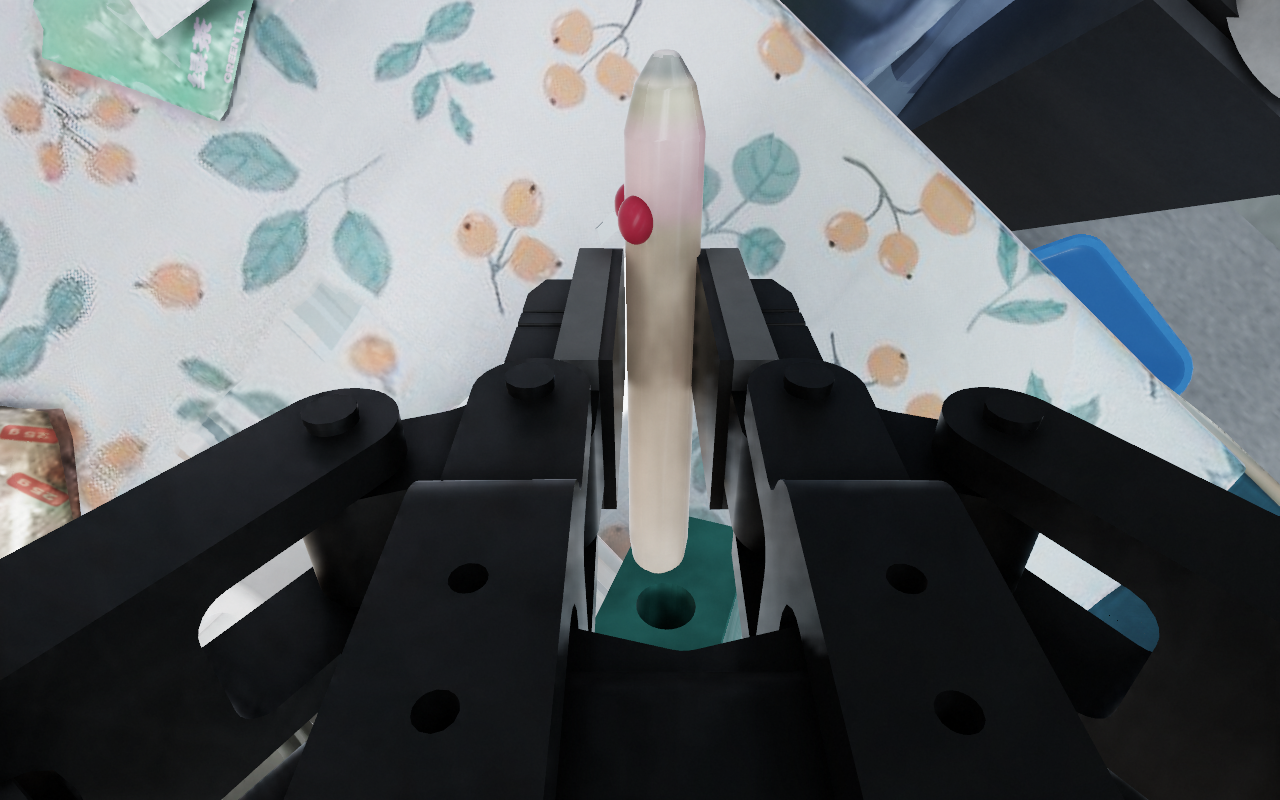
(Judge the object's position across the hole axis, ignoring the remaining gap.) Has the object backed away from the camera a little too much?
No
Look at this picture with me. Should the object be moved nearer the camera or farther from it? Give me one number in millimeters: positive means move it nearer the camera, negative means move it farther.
-1.6 mm
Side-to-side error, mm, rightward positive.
-1.8 mm
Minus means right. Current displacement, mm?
1.8 mm
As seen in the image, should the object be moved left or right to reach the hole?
Right
